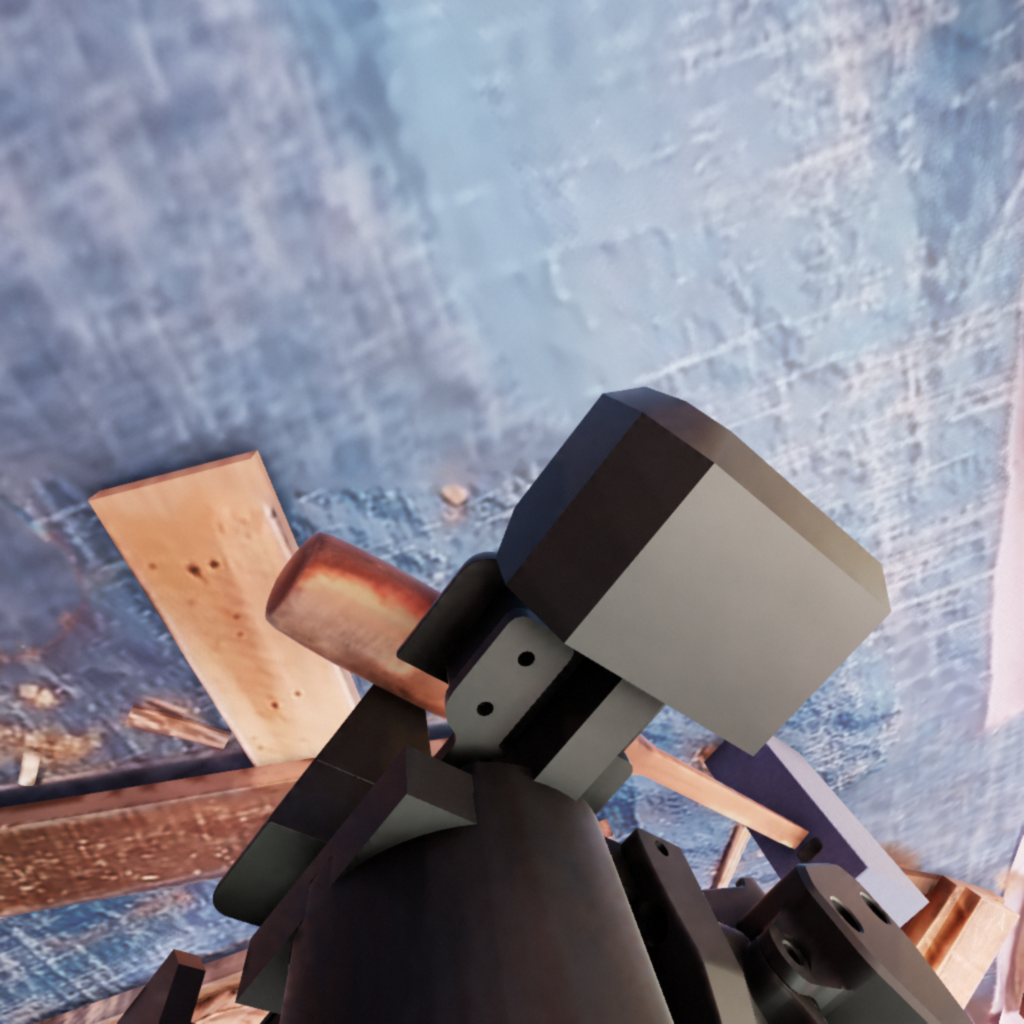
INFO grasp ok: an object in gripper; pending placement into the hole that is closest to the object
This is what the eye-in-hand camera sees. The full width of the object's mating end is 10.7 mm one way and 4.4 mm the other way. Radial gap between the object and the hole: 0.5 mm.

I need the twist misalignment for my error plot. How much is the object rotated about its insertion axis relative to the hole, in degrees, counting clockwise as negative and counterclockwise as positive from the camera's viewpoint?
6°

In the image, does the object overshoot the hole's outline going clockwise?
No.

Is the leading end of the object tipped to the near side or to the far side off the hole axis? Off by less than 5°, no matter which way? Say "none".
none

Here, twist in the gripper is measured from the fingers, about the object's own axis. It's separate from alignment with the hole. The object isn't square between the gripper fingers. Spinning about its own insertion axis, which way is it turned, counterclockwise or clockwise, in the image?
counterclockwise

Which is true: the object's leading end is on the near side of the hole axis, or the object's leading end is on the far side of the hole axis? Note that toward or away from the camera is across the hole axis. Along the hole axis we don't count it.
Far side
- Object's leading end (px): (801, 840)
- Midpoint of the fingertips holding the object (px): (433, 625)
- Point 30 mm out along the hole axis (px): (770, 829)
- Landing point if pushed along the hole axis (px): (804, 842)
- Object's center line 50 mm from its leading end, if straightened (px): (733, 802)
